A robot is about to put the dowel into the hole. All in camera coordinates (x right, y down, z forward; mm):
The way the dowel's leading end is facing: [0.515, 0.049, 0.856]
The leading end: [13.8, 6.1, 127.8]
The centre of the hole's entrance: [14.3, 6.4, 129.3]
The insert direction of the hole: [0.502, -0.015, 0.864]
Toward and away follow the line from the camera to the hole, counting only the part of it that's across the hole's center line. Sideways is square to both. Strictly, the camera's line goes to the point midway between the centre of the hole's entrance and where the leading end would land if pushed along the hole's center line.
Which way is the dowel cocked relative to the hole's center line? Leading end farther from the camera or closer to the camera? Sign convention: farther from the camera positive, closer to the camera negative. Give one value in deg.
0
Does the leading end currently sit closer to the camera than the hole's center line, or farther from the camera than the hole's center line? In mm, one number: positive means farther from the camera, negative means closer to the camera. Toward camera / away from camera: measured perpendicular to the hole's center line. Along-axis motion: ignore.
-0.4
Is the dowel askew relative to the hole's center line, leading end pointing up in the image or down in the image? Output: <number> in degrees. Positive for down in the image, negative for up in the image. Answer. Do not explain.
4
